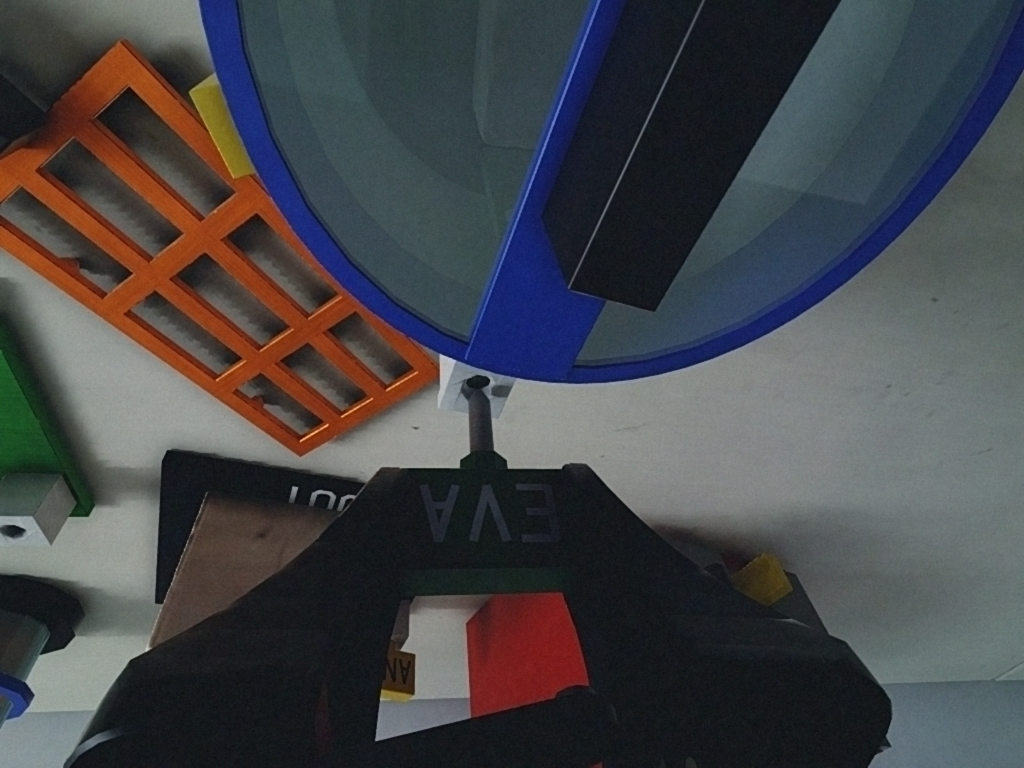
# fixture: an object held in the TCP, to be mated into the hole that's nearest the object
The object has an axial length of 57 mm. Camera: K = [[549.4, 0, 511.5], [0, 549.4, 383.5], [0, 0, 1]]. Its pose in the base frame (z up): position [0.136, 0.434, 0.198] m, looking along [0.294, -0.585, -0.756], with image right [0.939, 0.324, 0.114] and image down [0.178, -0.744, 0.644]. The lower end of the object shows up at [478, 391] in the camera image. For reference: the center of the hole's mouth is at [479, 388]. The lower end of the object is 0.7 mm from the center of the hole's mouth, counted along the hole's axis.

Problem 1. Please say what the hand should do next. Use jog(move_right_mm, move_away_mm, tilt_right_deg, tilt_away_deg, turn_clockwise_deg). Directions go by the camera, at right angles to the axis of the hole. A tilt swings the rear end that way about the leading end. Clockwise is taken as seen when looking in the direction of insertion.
jog(0.3, -0.4, 2, 0, 0)
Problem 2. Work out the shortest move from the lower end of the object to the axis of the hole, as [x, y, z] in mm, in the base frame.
[0.1, 0.5, 0.0]
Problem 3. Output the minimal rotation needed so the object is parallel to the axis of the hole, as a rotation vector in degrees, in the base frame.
[0, 2, 0]
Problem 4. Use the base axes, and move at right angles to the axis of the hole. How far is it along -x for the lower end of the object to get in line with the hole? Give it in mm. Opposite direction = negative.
0
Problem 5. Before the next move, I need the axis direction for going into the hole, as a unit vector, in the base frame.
[0.00, 0.00, -1.00]
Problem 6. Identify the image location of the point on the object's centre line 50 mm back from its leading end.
[487, 550]
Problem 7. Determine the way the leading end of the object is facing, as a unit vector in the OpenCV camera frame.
[-0.08, -0.64, 0.76]
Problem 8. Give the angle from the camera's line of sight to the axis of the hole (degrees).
40.9°
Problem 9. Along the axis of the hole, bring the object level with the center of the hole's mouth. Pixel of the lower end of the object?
[478, 389]
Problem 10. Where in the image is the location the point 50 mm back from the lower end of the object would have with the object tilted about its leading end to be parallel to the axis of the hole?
[495, 550]
